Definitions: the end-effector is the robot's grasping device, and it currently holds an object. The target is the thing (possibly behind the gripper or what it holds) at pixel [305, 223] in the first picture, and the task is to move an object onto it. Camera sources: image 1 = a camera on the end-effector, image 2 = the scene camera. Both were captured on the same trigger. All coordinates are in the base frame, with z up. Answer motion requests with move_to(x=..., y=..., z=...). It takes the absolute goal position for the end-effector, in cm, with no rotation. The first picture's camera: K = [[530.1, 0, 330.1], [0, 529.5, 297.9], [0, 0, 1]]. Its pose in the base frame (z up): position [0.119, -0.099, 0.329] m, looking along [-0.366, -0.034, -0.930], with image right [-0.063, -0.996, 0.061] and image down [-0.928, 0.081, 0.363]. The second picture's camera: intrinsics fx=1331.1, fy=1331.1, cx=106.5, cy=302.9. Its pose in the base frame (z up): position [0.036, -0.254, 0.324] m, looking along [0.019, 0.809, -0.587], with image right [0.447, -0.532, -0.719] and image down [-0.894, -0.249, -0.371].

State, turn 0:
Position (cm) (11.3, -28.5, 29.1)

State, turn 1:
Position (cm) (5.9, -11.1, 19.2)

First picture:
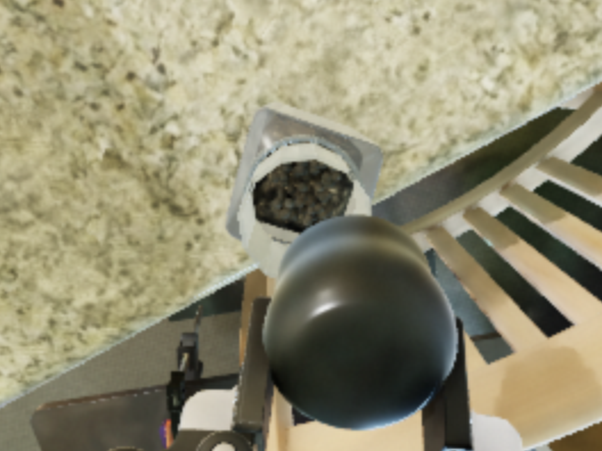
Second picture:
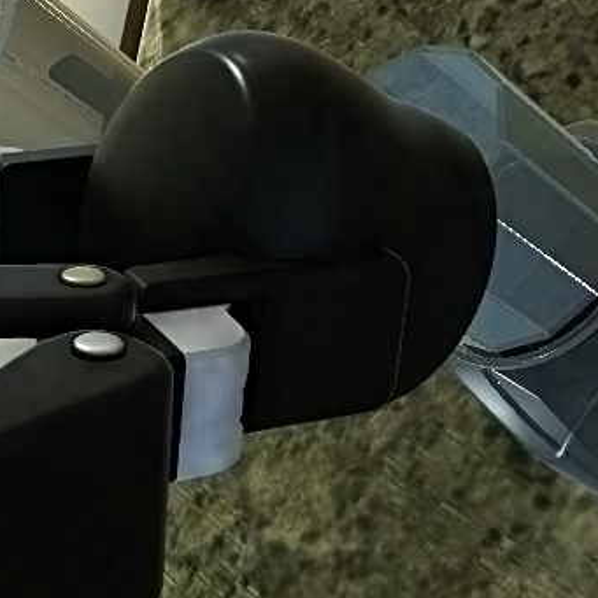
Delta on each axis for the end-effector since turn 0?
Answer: (-5.4, 17.4, -9.9)

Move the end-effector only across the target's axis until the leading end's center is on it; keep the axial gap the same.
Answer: move_to(x=7.8, y=-9.8, z=19.2)

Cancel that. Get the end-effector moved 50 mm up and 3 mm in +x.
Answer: move_to(x=6.2, y=-11.1, z=24.2)
